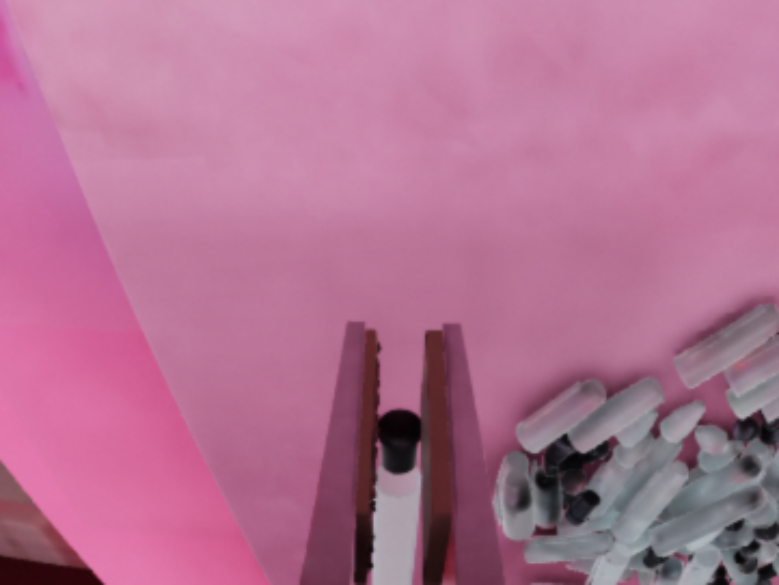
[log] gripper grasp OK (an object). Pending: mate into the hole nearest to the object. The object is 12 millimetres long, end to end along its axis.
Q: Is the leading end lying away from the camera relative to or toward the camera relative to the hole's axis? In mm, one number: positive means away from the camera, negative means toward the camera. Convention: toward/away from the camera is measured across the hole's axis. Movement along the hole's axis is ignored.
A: 3
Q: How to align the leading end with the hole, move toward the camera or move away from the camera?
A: Toward
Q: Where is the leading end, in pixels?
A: [398, 461]
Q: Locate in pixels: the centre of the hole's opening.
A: [397, 478]
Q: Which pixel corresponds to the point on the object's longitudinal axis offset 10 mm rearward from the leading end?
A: [399, 428]
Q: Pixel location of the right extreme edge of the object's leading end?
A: [416, 461]
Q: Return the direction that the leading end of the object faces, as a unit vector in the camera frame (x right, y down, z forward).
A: [0.03, 0.91, 0.42]
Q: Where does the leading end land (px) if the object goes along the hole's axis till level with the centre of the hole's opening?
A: [398, 468]
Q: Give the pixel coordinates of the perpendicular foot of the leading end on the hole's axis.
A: [398, 471]
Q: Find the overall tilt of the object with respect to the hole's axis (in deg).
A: 4
